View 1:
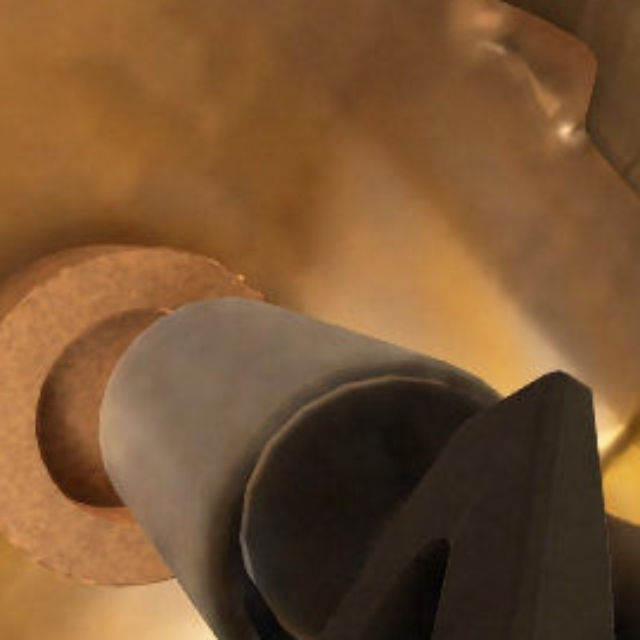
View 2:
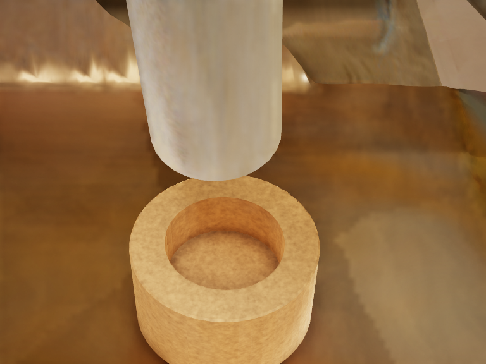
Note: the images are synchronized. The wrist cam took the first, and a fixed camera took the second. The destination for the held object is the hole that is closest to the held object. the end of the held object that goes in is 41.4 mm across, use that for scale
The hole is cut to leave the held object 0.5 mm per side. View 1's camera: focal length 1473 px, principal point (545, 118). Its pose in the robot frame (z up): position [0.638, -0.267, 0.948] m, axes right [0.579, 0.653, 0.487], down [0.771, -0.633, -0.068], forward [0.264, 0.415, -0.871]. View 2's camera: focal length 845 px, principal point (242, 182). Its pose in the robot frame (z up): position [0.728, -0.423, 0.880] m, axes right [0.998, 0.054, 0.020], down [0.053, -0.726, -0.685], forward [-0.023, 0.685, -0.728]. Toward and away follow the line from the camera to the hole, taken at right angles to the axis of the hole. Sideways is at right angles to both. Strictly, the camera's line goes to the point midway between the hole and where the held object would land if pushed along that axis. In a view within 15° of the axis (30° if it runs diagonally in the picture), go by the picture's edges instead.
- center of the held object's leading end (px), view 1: (222, 417)
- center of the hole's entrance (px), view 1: (145, 414)
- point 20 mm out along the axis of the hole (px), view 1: (171, 426)
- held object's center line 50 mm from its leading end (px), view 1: (296, 477)
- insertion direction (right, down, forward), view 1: [-0.49, 0.07, 0.87]
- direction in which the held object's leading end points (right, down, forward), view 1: [-0.41, 0.02, 0.91]
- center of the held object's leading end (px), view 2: (216, 130)
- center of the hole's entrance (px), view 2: (224, 241)
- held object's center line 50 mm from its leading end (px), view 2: (210, 7)
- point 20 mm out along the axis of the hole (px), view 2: (225, 203)
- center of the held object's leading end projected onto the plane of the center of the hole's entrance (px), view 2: (216, 232)
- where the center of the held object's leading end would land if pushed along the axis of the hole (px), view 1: (148, 390)

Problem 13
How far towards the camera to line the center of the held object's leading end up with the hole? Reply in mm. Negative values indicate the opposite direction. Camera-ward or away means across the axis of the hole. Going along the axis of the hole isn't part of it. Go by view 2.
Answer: 3.8

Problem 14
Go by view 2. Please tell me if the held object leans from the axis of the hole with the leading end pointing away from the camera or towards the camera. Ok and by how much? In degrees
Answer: away, 6°

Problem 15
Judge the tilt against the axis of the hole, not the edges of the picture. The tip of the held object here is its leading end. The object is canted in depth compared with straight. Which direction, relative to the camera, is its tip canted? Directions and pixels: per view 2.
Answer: Away from the camera

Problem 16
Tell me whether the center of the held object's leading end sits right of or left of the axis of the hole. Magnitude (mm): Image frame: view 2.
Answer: left, 3.0 mm

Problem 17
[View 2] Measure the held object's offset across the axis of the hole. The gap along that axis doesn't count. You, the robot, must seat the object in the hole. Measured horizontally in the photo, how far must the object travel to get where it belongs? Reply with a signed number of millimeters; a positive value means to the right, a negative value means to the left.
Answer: +3.0 mm

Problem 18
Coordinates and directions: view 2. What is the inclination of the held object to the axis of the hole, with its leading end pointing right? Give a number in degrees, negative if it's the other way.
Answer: 1

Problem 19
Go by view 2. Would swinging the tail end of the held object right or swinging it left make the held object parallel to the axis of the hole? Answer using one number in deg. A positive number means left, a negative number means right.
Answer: -1
